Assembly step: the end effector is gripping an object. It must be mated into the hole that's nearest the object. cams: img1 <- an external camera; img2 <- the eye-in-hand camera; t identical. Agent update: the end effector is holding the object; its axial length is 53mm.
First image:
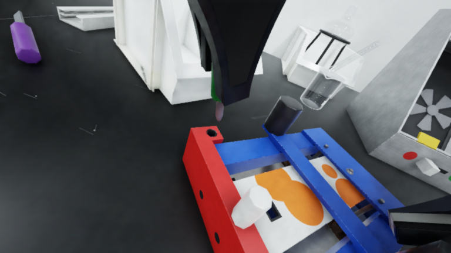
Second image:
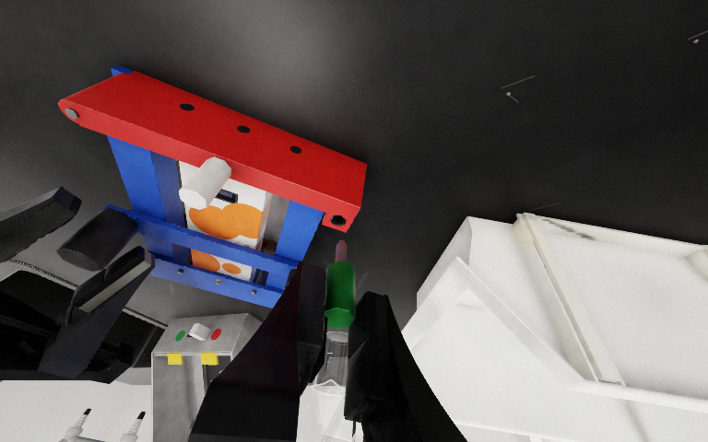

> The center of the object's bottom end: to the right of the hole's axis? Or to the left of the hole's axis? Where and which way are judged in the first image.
Right

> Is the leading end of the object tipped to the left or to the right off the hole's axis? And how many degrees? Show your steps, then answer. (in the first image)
Leading end at (218, 120)
10 mm back along its center line: (219, 111)
If it were straight, that would be at (222, 111)
The difference has a component of 2.6 px to the left
At about 1.23 px/mm, that's 2.6 / 1.23 = 2.1 mm
Its tail end leans asin(2.1 / 10) = 12° that way, so its leading end points to the right
Final answer: 12° right

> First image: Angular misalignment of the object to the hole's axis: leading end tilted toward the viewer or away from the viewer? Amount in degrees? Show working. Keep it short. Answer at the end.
Leading end at (218, 120)
10 mm back along its center line: (219, 111)
If it were straight, that would be at (222, 111)
The difference has a component of 0.8 px toward the viewer
At about 0.69 px/mm, that's 0.8 / 0.69 = 1.2 mm
Its tail end leans asin(1.2 / 10) = 7° that way, so its leading end points away from the viewer
Final answer: 7° away

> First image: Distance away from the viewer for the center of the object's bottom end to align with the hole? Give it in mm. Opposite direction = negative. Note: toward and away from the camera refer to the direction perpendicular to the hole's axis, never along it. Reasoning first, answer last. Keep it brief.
The first image: leading end at (218, 120), hole at (211, 132)
The second image: leading end at (341, 241), hole at (338, 220)
Let g be the gap along the axis, d the offset away from the first image's camera, and s the offset to the right in the first image
s ≈ 1.6 mm
In the first image it looks 12.2 mm out along the axis: 0.75 g + 0.67 d = 12.2
In the second image it looks 4.9 mm across the axis (right is positive): 0.67 d - 0.74 s = 4.9
Solving: g = 8.2 mm, d = 9.1 mm
Final answer: -9.1
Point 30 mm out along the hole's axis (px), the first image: (222, 104)
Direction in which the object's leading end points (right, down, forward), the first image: [-0.09, 0.70, 0.71]
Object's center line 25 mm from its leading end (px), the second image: (340, 271)
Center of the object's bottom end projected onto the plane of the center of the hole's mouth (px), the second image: (343, 230)
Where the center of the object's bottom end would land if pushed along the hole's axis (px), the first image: (216, 127)
